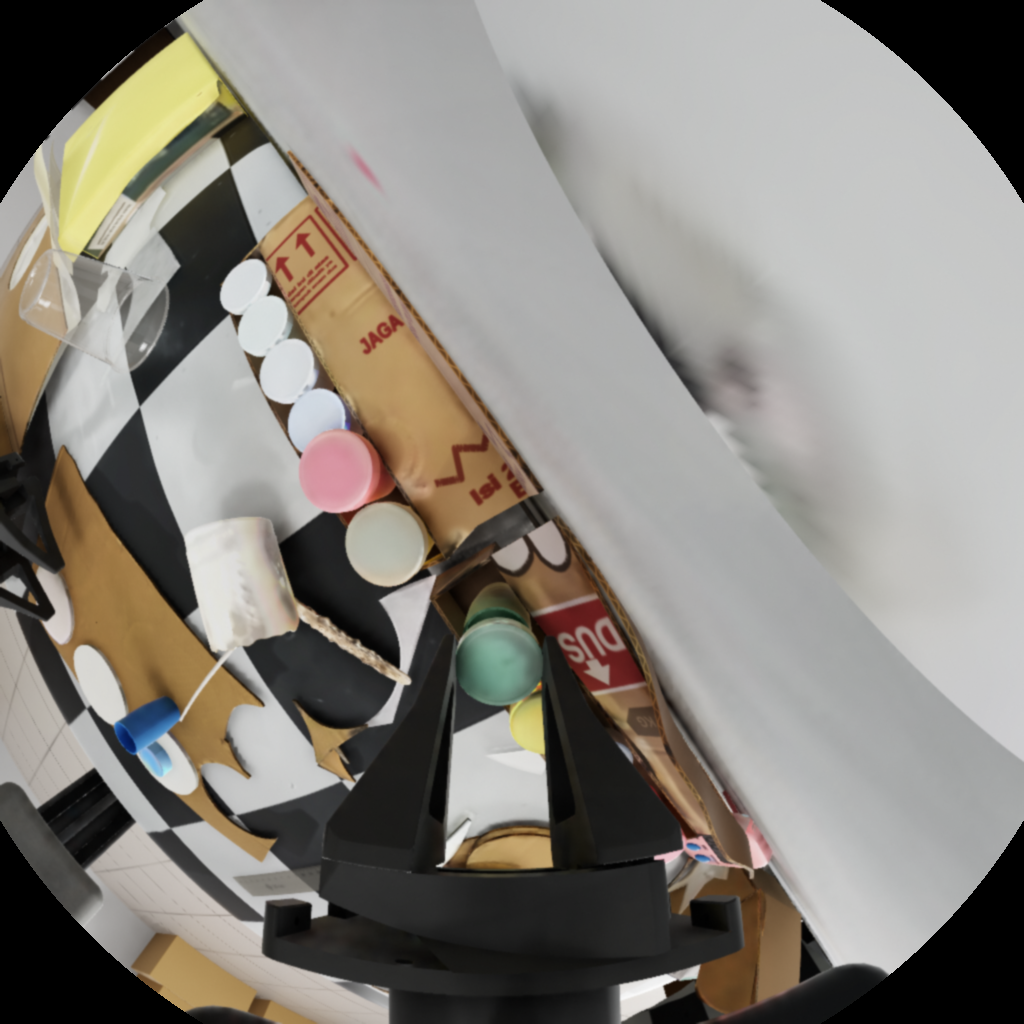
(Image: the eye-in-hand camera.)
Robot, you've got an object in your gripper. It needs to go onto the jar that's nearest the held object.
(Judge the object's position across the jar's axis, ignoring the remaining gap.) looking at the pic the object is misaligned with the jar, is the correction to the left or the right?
to the left
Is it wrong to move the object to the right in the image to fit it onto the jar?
Yes
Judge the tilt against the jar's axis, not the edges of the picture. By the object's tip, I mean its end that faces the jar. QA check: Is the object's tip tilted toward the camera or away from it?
The tip is tilted 5° away from the camera.
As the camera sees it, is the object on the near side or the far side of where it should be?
the far side
